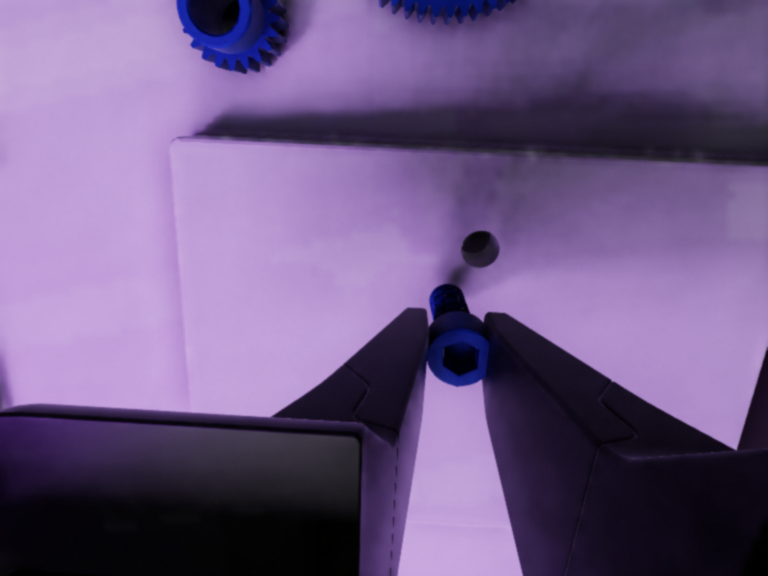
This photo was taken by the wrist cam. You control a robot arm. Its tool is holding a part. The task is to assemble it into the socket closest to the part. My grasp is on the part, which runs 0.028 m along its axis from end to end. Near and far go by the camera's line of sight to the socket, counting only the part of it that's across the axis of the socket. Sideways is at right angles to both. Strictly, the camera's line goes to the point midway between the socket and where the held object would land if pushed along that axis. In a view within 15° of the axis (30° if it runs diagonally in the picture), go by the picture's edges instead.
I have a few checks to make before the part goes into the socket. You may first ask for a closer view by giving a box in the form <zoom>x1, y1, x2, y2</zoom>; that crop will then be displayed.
<zoom>380, 200, 560, 380</zoom>
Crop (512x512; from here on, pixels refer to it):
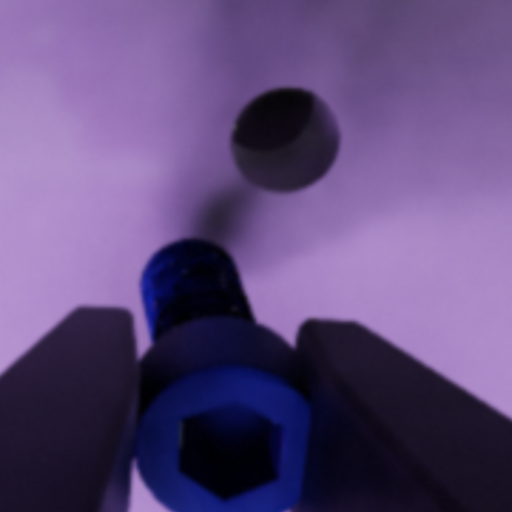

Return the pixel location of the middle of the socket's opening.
(285, 140)

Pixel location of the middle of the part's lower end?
(189, 281)

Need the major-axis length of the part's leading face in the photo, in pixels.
99

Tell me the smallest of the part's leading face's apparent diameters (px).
90

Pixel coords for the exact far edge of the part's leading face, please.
(207, 323)

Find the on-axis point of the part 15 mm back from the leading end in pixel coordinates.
(200, 361)

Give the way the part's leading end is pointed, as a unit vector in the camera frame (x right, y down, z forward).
[0.06, -0.38, 0.92]

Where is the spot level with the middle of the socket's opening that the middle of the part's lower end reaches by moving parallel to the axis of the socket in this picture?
(184, 261)

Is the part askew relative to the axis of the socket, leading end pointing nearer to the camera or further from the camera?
Nearer

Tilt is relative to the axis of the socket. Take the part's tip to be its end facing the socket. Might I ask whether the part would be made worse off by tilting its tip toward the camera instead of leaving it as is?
Yes

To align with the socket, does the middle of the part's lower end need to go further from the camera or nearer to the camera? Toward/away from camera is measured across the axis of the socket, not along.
Nearer

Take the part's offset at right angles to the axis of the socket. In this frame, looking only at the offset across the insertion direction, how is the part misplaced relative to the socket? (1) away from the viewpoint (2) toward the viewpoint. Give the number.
1

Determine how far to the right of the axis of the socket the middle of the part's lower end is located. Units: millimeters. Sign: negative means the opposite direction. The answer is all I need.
-11.8

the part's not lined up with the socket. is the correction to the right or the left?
to the right

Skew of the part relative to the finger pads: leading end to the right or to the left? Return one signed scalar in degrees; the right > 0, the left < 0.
0

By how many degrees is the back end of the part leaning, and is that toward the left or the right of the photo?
3°, toward the left.

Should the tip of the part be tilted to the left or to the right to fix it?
The tip should be tilted to the left.
